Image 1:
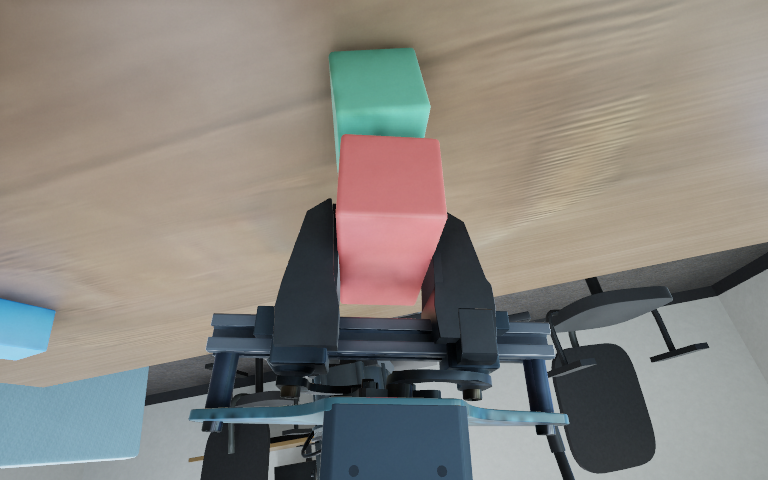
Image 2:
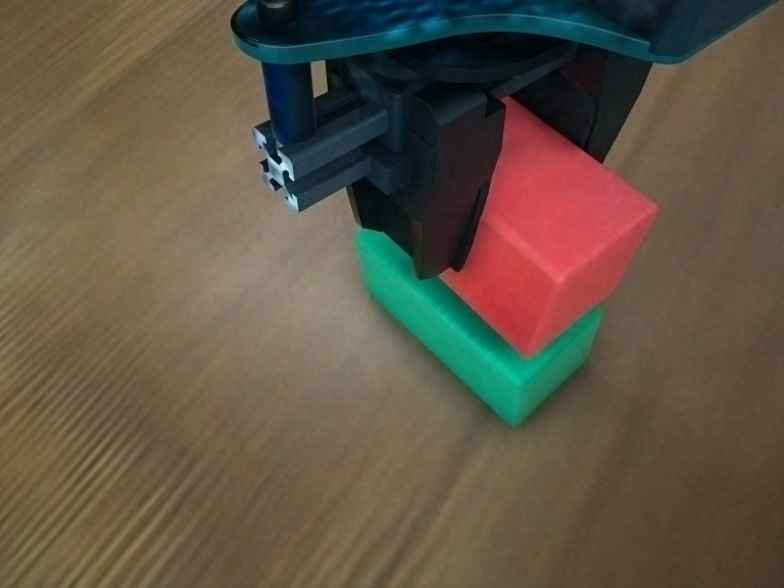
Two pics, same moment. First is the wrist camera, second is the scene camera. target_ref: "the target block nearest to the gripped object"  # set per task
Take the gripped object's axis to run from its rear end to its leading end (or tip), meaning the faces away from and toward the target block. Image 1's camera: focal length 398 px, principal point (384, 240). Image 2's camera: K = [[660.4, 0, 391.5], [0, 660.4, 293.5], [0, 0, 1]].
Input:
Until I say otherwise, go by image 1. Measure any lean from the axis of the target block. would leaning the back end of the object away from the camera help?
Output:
yes

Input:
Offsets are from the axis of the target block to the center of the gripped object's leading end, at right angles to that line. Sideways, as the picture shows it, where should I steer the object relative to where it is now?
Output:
Further right

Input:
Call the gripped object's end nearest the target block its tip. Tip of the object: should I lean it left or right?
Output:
Left.
